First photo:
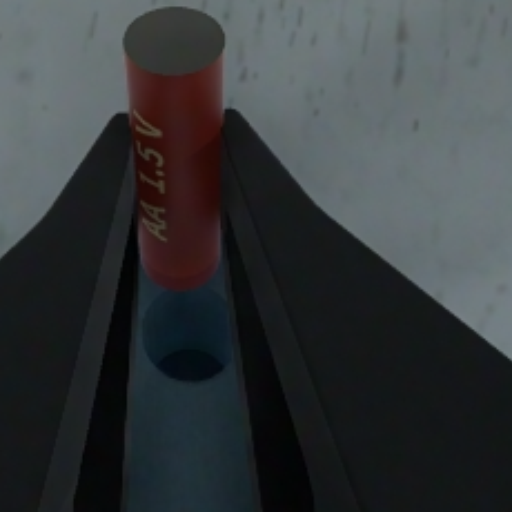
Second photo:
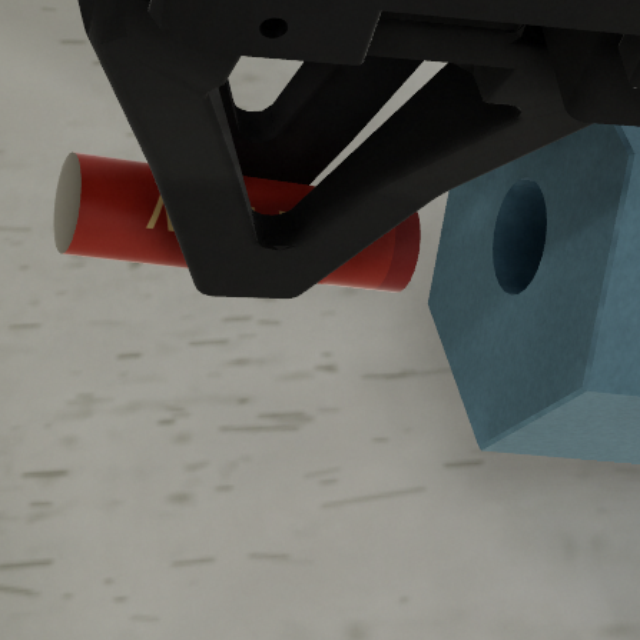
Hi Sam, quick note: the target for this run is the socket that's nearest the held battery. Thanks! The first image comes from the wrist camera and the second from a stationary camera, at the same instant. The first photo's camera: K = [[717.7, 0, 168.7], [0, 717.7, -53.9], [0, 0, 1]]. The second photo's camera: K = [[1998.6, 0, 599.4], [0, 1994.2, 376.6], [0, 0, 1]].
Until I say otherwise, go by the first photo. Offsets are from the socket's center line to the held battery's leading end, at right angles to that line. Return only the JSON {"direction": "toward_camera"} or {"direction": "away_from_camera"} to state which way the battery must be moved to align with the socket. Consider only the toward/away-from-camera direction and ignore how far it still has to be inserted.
{"direction": "toward_camera"}
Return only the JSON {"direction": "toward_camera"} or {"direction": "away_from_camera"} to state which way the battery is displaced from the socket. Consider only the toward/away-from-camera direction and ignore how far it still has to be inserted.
{"direction": "away_from_camera"}
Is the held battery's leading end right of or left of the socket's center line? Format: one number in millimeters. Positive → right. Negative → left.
-1.6
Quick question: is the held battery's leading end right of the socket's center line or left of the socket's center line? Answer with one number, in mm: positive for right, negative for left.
-1.6
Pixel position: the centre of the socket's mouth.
[190, 330]
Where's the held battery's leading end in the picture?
[180, 256]
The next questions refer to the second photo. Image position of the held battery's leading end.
[408, 246]
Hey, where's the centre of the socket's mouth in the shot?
[519, 236]
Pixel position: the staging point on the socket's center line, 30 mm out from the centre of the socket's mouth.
[328, 208]
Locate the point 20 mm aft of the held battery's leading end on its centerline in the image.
[277, 229]
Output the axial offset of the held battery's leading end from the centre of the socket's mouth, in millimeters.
16.4
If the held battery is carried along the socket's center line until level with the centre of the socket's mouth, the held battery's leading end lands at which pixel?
[509, 260]
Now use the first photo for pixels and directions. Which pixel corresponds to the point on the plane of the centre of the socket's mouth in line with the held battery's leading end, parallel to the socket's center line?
[180, 308]
